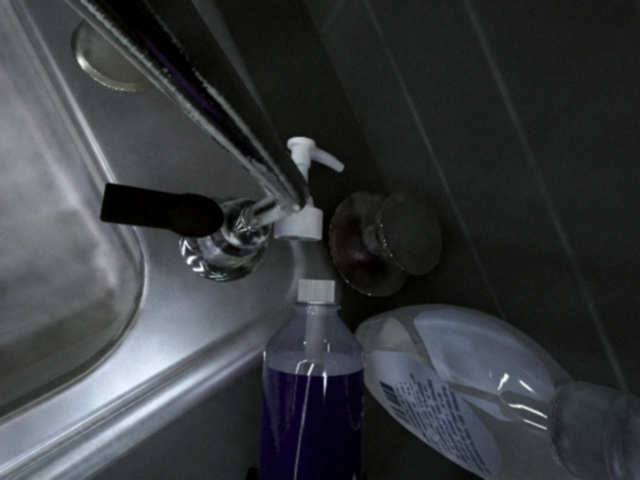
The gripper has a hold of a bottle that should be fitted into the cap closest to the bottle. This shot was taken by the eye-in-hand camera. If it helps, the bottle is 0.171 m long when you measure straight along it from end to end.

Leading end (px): [317, 279]
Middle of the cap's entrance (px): [297, 238]
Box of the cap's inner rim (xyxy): [277, 236, 317, 240]
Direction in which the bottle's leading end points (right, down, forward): [0.04, -0.99, 0.12]
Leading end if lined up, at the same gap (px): [295, 278]
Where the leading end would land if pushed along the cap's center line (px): [319, 238]
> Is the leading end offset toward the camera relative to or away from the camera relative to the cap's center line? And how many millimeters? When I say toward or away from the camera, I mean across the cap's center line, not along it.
Hard to tell from this view: probably between 6.0 mm toward and 14.0 mm away. I'd look again from closer, or from another side.
